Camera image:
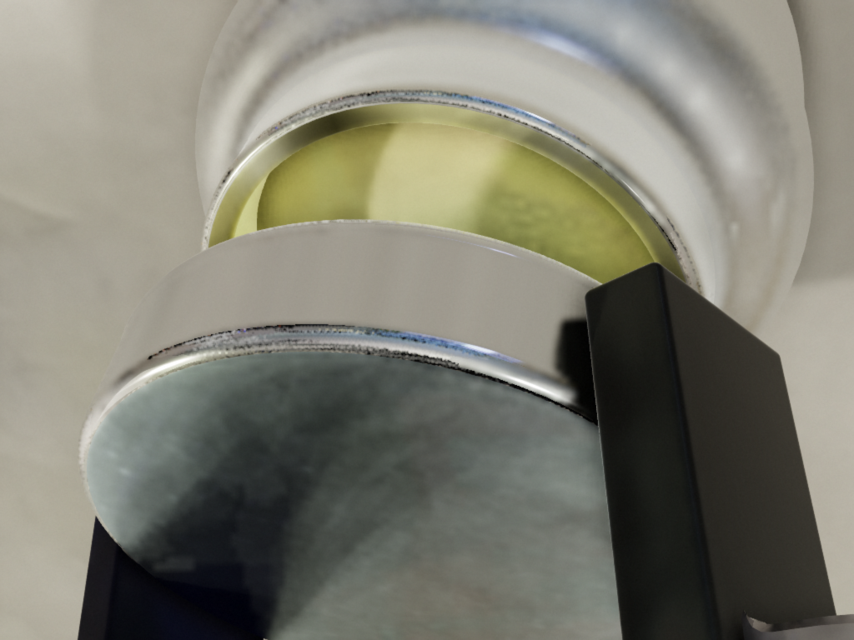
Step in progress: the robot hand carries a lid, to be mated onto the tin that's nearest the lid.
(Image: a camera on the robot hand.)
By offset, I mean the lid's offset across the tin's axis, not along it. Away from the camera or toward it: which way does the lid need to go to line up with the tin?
toward
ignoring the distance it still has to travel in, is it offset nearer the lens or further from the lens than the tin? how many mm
further from the lens, 4.4 mm
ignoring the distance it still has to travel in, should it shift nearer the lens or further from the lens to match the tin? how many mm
nearer the lens, 4.4 mm
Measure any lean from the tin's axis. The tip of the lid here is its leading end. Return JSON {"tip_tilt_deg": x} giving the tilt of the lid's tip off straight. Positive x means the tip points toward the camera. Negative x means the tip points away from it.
{"tip_tilt_deg": 7.5}
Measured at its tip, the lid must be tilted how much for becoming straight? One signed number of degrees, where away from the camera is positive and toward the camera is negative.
+7.5°
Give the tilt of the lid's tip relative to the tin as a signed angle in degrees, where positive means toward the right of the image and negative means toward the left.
-7.0°
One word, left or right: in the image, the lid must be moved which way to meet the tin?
left
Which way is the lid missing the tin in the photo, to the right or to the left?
It's missing it to the right.
